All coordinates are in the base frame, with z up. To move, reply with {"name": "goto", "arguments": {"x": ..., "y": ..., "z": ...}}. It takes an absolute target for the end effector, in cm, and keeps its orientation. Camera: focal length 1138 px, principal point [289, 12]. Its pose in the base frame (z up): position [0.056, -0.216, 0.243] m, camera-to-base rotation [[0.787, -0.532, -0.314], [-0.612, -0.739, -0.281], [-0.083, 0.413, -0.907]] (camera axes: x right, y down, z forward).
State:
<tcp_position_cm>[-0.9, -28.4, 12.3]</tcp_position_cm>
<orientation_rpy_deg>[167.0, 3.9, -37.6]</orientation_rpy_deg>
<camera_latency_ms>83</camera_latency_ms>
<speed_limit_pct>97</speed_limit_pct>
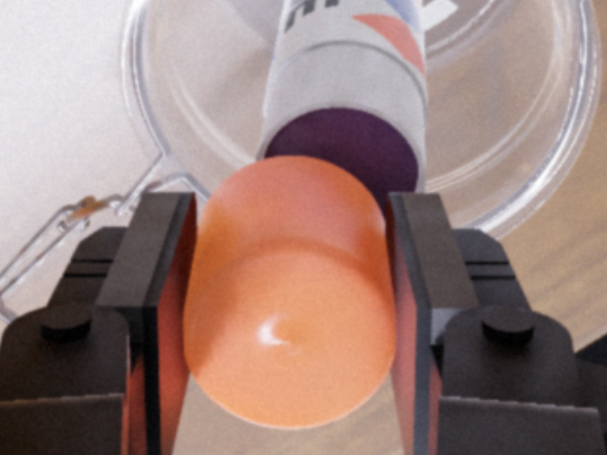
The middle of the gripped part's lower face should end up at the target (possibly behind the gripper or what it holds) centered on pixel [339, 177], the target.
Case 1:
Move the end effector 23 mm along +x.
{"name": "goto", "arguments": {"x": 1.4, "y": -28.4, "z": 12.3}}
